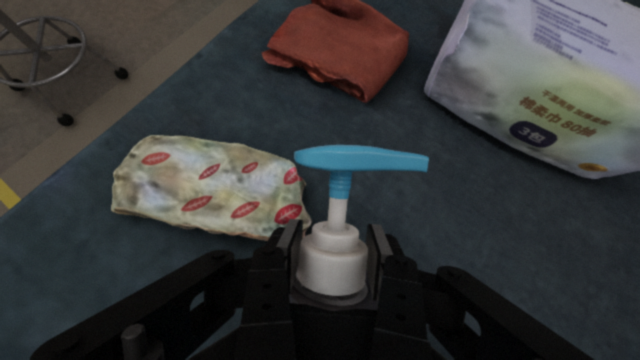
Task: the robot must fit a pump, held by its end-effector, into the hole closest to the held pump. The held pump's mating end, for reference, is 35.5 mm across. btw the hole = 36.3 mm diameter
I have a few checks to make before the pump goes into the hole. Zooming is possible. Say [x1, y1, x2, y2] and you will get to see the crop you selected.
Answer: [210, 80, 490, 360]
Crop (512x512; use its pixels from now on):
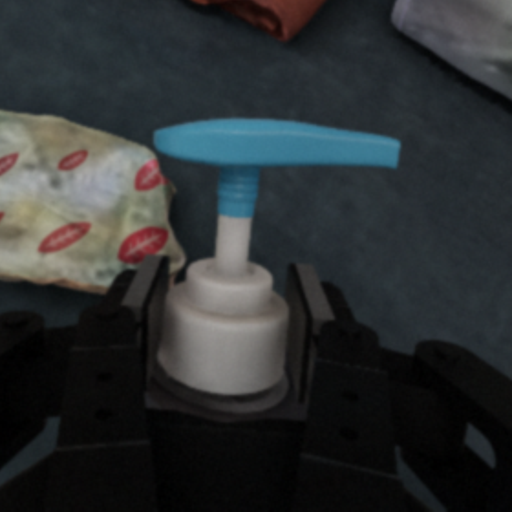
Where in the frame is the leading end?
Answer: [221, 359]
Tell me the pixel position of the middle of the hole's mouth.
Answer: [216, 364]
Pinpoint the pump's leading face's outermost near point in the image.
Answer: [213, 393]
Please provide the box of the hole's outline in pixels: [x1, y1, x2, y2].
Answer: [156, 333, 275, 403]
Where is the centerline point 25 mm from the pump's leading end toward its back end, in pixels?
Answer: [229, 276]
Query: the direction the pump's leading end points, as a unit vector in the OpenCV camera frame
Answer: [-0.08, 0.98, 0.15]
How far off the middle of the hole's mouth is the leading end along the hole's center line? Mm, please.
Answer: 5 mm
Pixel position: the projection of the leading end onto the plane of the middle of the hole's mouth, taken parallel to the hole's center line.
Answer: [217, 376]
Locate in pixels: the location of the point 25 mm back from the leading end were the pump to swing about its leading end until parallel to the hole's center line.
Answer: [240, 279]
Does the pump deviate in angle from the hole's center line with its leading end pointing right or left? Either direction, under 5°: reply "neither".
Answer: Right
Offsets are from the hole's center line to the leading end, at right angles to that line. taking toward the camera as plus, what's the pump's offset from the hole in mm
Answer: +6 mm
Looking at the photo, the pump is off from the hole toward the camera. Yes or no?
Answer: Yes
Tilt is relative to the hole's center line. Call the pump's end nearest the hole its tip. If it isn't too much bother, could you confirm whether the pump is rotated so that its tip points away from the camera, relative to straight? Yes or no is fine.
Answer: No
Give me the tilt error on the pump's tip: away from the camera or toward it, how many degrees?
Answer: Toward the camera, 1.5°
